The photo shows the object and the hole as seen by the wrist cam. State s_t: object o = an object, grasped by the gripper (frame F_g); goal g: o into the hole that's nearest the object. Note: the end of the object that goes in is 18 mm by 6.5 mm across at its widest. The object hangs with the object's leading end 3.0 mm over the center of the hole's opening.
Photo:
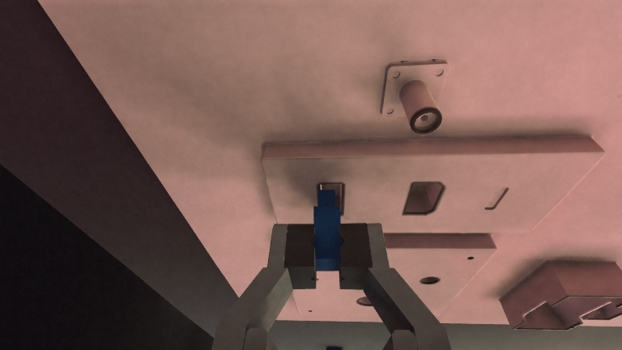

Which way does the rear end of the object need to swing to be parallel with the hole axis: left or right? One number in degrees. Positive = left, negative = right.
+1

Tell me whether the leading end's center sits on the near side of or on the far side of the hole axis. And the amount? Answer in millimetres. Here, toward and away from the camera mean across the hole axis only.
near side, 1.8 mm

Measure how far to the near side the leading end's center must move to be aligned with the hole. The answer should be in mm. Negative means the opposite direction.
-1.8
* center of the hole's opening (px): (331, 200)
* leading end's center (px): (327, 203)
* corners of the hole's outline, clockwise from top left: (320, 184), (342, 184), (341, 214), (321, 214)
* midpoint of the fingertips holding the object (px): (326, 229)
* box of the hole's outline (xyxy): [320, 184, 342, 214]
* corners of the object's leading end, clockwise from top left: (318, 189), (334, 189), (335, 216), (320, 216)
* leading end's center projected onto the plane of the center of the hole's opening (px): (327, 197)
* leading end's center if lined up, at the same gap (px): (331, 206)
